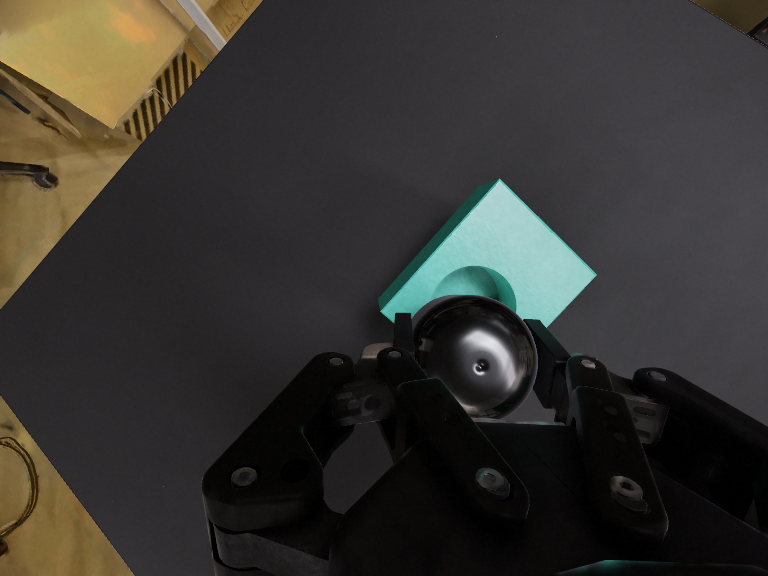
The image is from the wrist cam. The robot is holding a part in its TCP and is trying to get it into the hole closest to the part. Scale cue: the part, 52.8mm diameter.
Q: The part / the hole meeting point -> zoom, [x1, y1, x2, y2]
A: [320, 180, 560, 420]
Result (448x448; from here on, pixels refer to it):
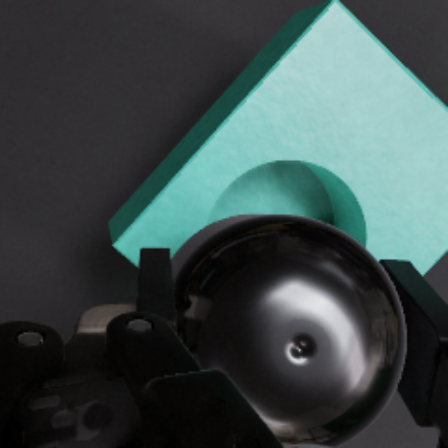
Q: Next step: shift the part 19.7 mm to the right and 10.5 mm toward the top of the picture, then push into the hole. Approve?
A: Not yet. Tilt the part's rear end 4 deg to the right and 10 deg toward the bottom of the picture, pivoting on its leading end. Then make that move, and push it straight in.
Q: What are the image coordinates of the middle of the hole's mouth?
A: [285, 242]
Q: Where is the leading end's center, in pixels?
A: [254, 312]
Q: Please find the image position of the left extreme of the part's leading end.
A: [155, 312]
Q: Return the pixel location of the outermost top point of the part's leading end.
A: [254, 213]
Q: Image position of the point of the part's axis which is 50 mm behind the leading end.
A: [297, 346]
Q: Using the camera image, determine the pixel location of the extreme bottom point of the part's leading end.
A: [254, 411]
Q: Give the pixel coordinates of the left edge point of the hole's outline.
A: [203, 243]
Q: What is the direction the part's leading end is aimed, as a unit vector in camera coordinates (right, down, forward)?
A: [0.03, 0.03, 1.00]
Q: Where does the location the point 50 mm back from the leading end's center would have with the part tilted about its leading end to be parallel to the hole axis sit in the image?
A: [316, 391]
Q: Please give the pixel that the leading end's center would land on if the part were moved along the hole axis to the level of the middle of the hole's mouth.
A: [224, 274]
